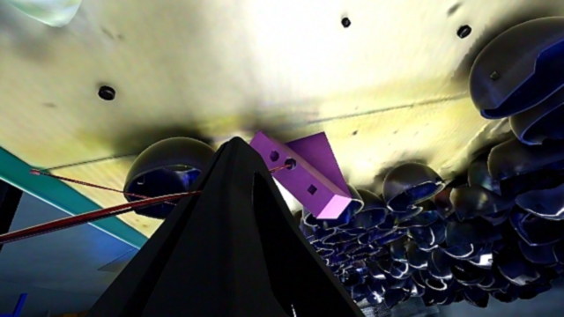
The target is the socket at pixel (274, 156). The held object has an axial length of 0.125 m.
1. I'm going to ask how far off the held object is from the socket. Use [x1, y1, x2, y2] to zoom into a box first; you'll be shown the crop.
[250, 80, 390, 220]
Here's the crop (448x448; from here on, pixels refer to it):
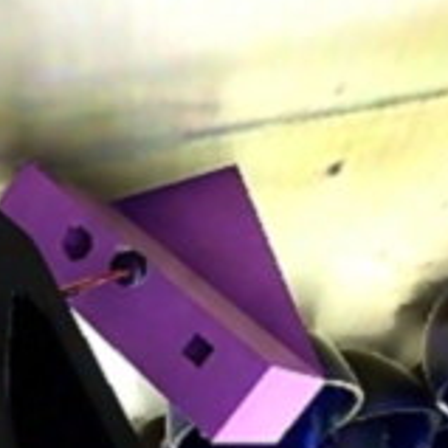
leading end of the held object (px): (132, 265)
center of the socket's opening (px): (75, 242)
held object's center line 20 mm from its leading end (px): (99, 274)
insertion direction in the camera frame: [0.47, 0.20, 0.86]
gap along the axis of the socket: 15.0 mm
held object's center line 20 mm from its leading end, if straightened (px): (73, 240)
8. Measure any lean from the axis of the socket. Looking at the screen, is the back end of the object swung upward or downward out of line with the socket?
downward
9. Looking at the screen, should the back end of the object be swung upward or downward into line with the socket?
upward
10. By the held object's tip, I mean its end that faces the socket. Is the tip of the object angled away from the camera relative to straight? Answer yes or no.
yes
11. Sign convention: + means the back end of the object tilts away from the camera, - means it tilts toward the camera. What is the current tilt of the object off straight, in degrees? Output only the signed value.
-17
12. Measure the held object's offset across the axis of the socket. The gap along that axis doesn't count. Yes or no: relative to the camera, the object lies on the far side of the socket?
No
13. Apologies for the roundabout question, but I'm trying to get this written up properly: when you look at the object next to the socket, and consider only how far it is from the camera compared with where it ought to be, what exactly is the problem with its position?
It's too close to the camera
